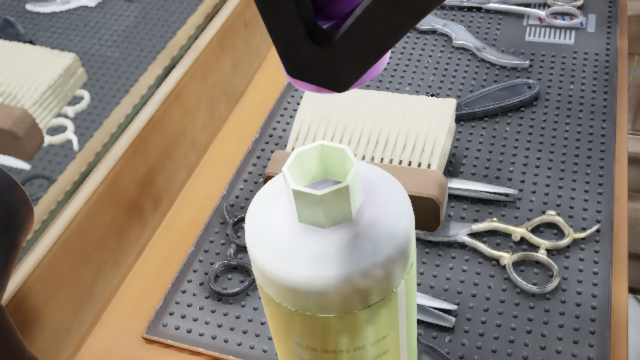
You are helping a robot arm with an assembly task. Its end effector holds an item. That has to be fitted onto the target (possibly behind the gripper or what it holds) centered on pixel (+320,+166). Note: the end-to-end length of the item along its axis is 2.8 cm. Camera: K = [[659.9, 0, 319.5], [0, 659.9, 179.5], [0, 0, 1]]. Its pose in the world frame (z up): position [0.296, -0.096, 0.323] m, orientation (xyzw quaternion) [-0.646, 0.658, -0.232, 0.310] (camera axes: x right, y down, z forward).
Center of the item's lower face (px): (337, 59)
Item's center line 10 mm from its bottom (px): (329, 26)
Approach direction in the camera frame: [0.11, 0.71, 0.70]
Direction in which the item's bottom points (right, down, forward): [0.20, 0.66, 0.73]
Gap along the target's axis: 34.4 mm
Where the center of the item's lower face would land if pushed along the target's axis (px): (347, 159)
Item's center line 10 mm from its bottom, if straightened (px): (333, 24)
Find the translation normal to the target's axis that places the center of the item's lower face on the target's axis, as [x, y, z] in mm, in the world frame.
[-2.2, 7.8, 0.0]
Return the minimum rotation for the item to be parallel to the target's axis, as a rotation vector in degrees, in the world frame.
[5, 3, 0]
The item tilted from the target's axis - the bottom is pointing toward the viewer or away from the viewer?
Away
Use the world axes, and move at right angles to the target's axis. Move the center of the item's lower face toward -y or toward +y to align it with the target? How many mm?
+y, 7.8 mm
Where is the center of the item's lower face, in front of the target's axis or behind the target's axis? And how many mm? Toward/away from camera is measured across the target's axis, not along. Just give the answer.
Behind, 1.4 mm
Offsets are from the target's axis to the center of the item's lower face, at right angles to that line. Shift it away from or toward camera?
Toward
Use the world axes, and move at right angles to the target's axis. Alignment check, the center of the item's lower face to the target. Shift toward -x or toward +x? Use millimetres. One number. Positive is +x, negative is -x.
-2.2
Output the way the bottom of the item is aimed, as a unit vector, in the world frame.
[0.06, -0.09, -0.99]
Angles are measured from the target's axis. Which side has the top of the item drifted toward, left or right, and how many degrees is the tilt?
Left, 6°
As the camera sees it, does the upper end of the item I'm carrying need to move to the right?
Yes
